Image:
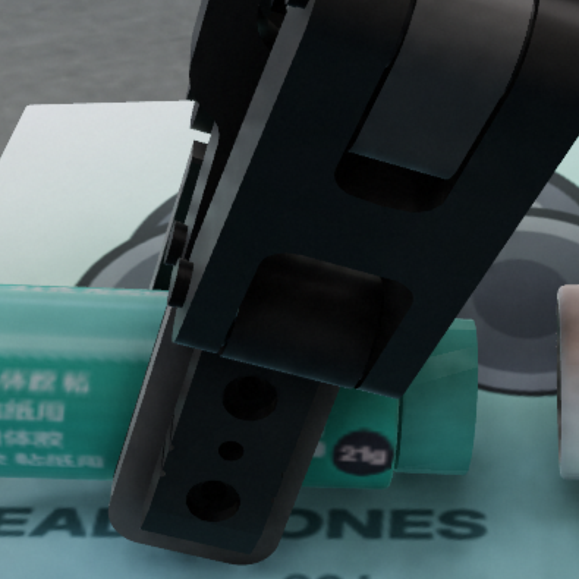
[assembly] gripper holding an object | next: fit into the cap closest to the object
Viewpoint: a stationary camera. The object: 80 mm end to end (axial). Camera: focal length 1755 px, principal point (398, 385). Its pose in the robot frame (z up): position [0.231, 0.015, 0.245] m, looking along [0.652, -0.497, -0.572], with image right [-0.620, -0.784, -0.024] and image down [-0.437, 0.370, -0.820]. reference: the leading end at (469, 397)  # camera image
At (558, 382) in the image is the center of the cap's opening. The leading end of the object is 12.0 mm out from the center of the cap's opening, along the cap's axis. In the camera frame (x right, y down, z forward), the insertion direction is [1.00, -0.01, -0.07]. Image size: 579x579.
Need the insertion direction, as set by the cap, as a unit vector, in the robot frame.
[-0.66, -0.75, 0.02]
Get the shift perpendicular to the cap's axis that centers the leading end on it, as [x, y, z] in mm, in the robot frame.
[-0.2, 0.2, 2.4]
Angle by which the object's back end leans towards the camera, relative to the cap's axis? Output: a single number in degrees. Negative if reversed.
+8.1
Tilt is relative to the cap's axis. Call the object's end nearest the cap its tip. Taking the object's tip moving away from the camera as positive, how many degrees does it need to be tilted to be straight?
-8.1°
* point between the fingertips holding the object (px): (207, 420)
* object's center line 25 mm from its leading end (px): (282, 390)
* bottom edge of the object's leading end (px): (466, 475)
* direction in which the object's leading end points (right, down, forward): [1.00, 0.04, 0.07]
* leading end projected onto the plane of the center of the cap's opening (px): (558, 395)
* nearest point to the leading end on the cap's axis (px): (468, 383)
